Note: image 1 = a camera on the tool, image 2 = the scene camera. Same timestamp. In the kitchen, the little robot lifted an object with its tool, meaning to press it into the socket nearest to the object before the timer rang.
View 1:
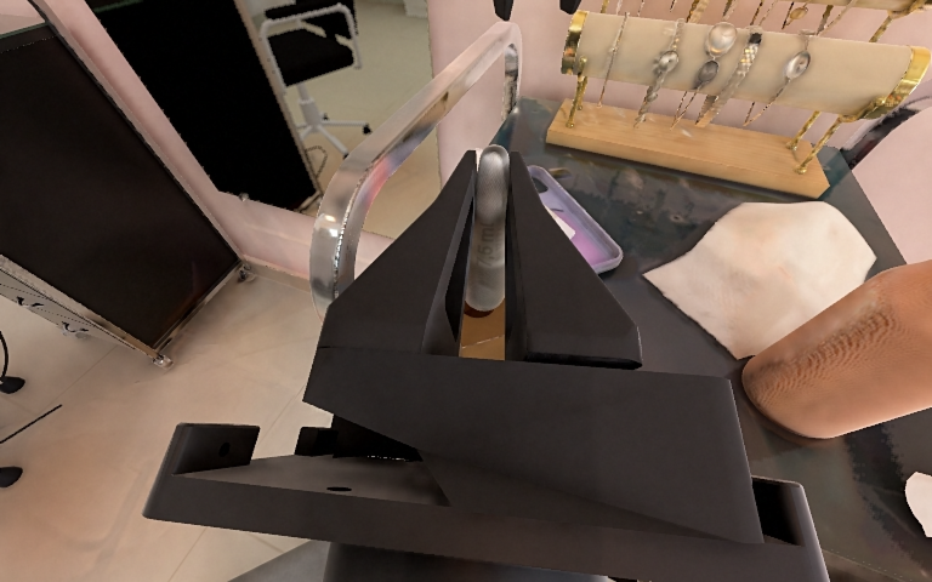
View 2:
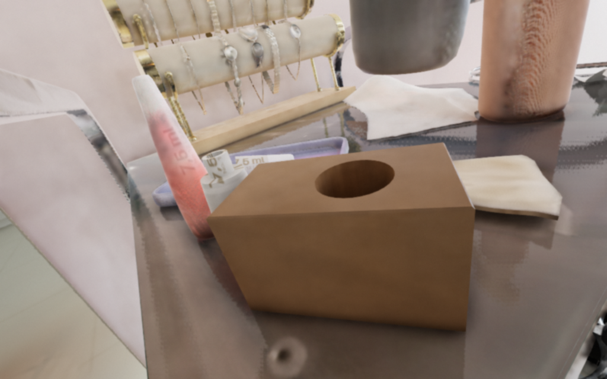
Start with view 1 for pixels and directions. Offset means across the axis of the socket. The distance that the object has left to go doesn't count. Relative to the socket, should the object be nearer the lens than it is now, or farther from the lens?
Farther
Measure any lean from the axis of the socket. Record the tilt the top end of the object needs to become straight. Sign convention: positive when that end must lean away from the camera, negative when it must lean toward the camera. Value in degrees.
7.4°
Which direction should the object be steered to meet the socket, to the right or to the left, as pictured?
It should be steered to the left.
